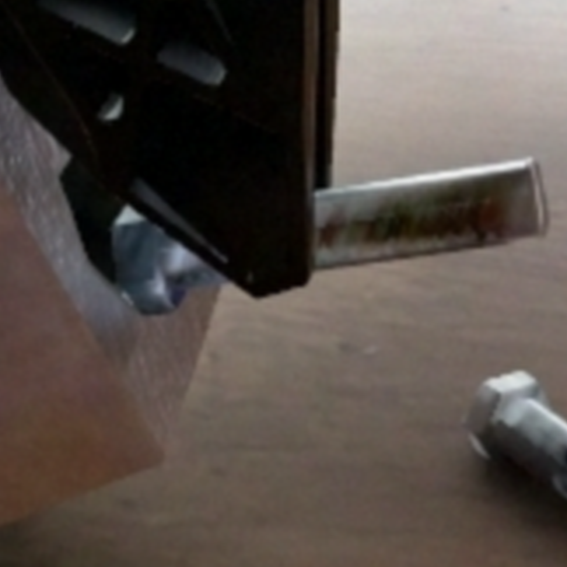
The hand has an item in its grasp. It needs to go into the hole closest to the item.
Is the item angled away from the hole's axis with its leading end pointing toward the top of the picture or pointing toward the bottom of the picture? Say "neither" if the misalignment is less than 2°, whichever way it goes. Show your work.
Leading end at (132, 258)
30 mm back along its center line: (426, 215)
If it were straight, that would be at (407, 139)
The difference has a component of 76.9 px toward the bottom of the picture
At about 10.68 px/mm, that's 76.9 / 10.68 = 7.2 mm
Its tail end leans asin(7.2 / 30) = 14° that way, so its leading end points toward the top of the picture
Answer: up
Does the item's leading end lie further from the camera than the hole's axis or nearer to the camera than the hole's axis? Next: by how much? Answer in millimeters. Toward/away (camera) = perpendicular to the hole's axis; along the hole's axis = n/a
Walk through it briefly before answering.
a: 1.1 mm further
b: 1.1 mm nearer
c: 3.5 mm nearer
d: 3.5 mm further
Leading end at (132, 258), hole at (105, 225)
Gap along the axis ≈ 2.6 mm
Pushed straight in, it lands at (110, 267)
Its miss has a component of 12.7 px nearer to the camera
Scale that way ≈ 3.65 px/mm
Offset = 12.7 / 3.65 = 3.5 mm
Answer: c
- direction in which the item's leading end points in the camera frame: [-0.92, 0.12, 0.38]
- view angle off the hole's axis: 69°
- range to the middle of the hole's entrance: 20.1 cm
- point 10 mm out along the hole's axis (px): (191, 187)
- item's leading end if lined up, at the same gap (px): (127, 215)
